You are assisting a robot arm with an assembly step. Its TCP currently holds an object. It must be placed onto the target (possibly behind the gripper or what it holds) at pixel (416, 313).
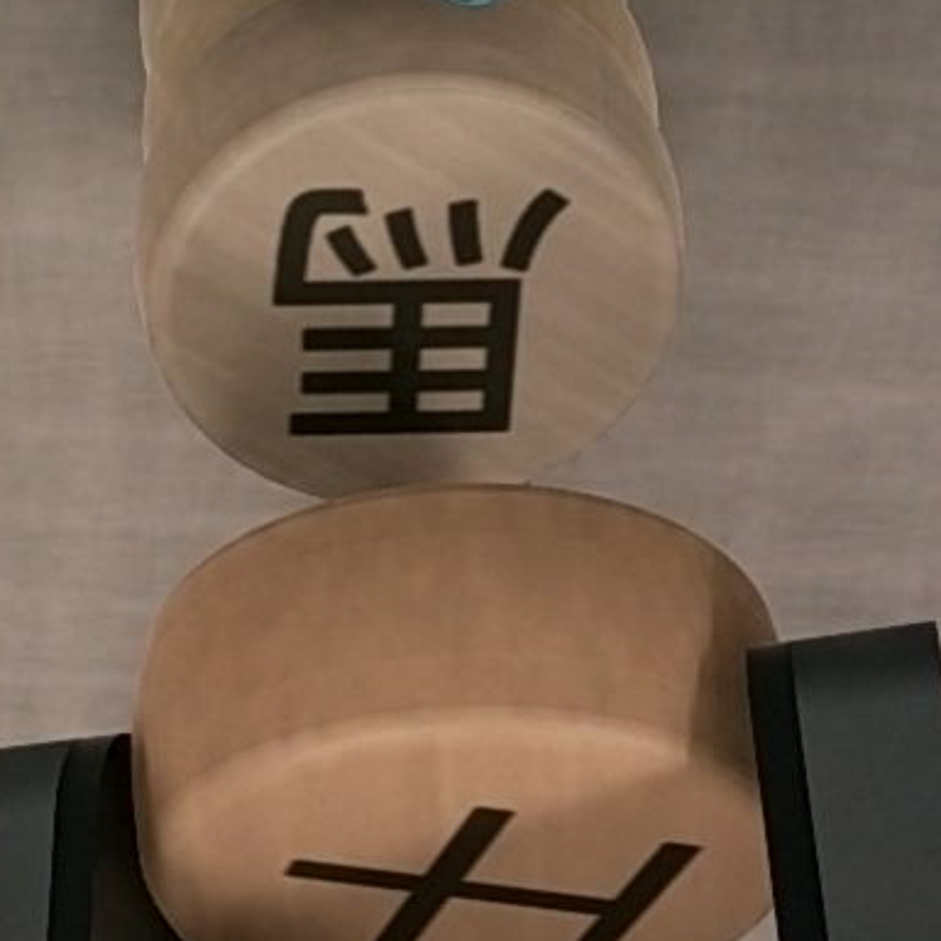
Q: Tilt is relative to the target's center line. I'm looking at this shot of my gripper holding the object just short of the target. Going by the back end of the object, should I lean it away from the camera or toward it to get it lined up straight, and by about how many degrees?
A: Toward the camera, 15.7°
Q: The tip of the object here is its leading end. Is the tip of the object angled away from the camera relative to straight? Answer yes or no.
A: no
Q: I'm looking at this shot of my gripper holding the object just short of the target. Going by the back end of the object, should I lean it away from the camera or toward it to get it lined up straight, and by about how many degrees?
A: Toward the camera, 15.7°
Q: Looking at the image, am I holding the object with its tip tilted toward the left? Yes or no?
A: No
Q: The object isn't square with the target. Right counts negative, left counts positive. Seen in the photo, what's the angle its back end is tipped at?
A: 4.7°
